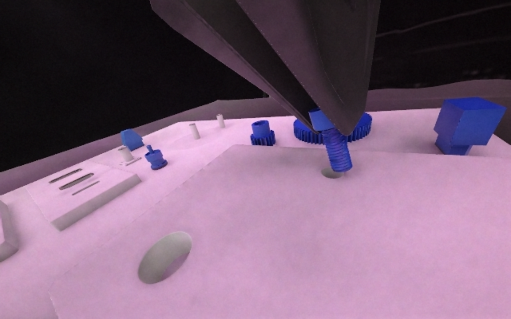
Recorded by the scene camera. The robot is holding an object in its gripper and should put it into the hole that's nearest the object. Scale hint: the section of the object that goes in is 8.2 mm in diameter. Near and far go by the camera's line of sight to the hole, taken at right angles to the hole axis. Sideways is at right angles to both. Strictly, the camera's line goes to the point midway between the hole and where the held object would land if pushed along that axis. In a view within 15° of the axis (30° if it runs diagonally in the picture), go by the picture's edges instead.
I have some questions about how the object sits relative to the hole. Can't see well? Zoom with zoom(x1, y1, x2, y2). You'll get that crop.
zoom(290, 90, 400, 200)
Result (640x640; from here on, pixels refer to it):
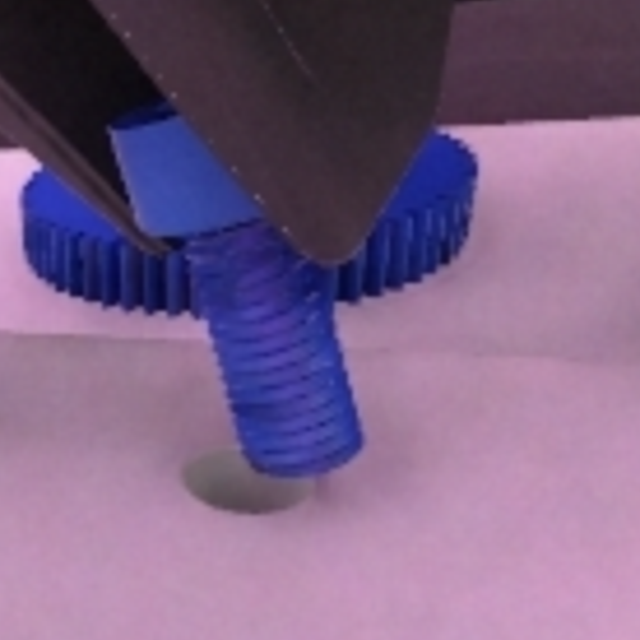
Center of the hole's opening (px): (246, 475)
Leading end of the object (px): (303, 450)
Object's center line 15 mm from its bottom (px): (251, 268)
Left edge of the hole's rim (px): (184, 471)
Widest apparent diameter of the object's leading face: 122 px
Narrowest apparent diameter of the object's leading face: 51 px
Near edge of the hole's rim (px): (243, 510)
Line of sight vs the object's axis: 62°
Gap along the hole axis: 2.9 mm

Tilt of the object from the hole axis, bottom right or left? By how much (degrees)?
16° right

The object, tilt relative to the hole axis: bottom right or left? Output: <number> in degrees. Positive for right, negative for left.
16

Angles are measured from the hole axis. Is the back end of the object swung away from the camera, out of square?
Yes

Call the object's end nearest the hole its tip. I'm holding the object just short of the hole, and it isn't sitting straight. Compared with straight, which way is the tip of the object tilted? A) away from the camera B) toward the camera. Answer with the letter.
B

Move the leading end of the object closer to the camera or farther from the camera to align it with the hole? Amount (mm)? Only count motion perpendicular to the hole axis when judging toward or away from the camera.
0.1 mm farther

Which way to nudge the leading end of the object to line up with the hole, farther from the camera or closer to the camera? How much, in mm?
0.1 mm farther
